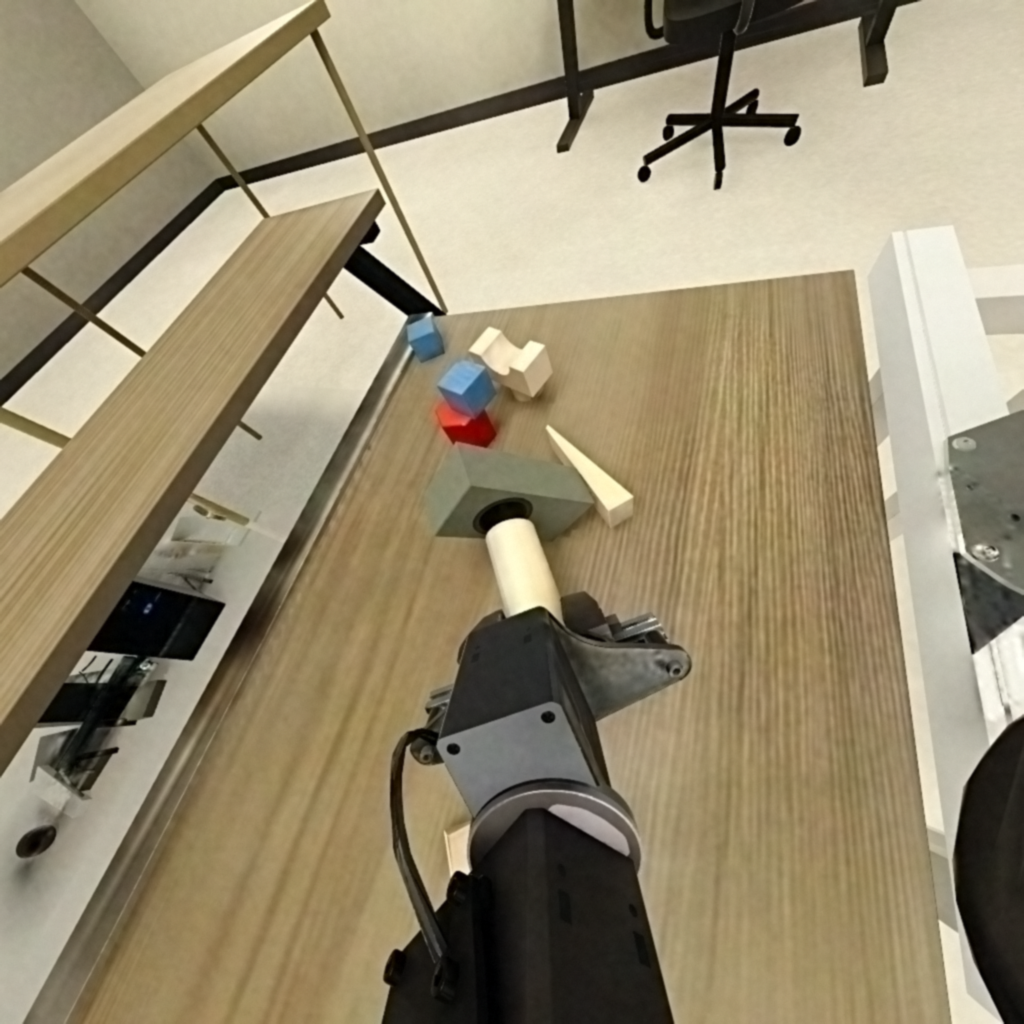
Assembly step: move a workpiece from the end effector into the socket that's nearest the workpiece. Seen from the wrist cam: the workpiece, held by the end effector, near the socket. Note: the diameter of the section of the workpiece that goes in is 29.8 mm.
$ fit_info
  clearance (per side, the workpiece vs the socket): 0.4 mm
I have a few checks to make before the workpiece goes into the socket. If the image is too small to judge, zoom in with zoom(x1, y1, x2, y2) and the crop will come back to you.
zoom(420, 440, 590, 610)
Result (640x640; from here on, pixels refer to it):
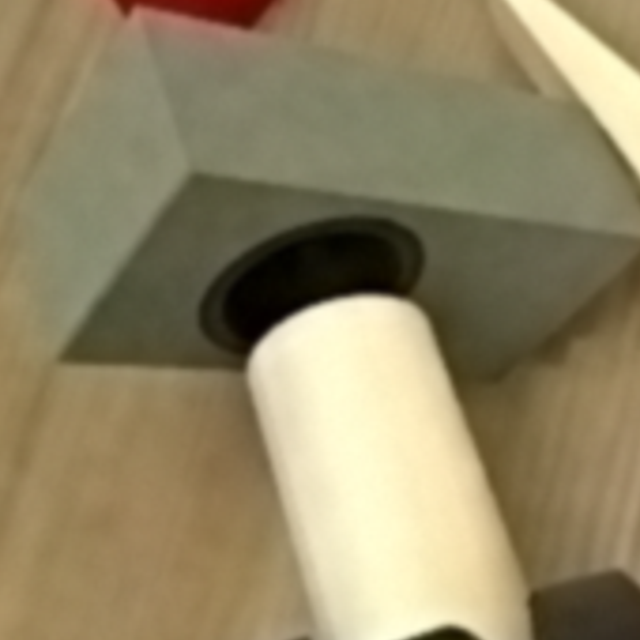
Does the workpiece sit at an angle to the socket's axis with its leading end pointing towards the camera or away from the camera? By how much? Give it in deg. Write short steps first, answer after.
Leading end at [338, 348]
30 mm back along its center line: [392, 519]
If it were straight, that would be at [401, 519]
The difference has a component of 2.6 px towards the camera
At about 2.48 px/mm, that's 2.6 / 2.48 = 1.0 mm
Its tail end leans asin(1.0 / 30) = 2° that way, so its leading end points away from the camera
Final answer: 2° away
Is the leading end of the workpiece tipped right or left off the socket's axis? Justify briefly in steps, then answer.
Leading end at [338, 348]
30 mm back along its center line: [392, 519]
If it were straight, that would be at [401, 519]
The difference has a component of 8.2 px left
At about 6.91 px/mm, that's 8.2 / 6.91 = 1.2 mm
Its tail end leans asin(1.2 / 30) = 2° that way, so its leading end points right
Final answer: Right
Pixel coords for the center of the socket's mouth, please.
[314, 290]
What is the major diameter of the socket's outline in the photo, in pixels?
189
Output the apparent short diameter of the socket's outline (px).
98
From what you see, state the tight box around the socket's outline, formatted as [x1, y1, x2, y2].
[221, 232, 402, 344]
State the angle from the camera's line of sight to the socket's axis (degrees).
59
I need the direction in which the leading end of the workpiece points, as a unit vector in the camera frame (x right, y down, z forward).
[-0.26, -0.80, 0.54]
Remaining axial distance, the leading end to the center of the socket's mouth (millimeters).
11.3 mm
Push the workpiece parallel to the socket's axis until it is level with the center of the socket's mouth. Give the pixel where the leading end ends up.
[316, 289]
